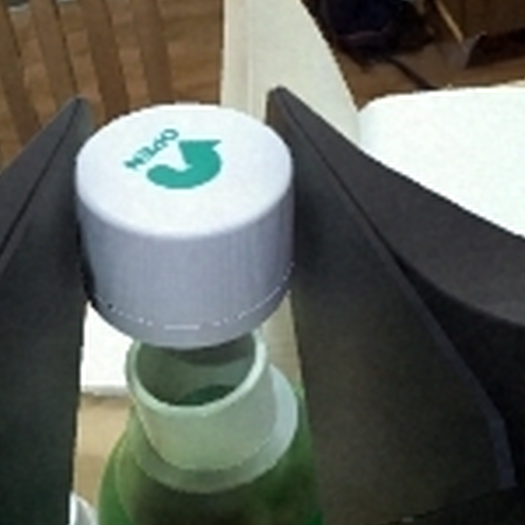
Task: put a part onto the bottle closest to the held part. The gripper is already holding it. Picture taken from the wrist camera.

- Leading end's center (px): (186, 270)
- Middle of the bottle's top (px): (194, 356)
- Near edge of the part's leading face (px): (208, 347)
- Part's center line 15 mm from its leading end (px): (183, 192)
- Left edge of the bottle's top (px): (123, 374)
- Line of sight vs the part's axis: 45°
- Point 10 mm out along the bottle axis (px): (184, 320)
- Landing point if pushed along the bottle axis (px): (212, 369)
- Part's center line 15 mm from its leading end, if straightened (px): (167, 196)
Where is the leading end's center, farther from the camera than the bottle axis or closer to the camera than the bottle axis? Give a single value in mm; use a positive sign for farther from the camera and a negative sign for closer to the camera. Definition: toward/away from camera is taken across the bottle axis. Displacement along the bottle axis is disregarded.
-4
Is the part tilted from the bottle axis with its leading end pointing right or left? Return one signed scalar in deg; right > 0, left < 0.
-9
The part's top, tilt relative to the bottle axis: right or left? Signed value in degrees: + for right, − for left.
9
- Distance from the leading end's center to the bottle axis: 5 mm
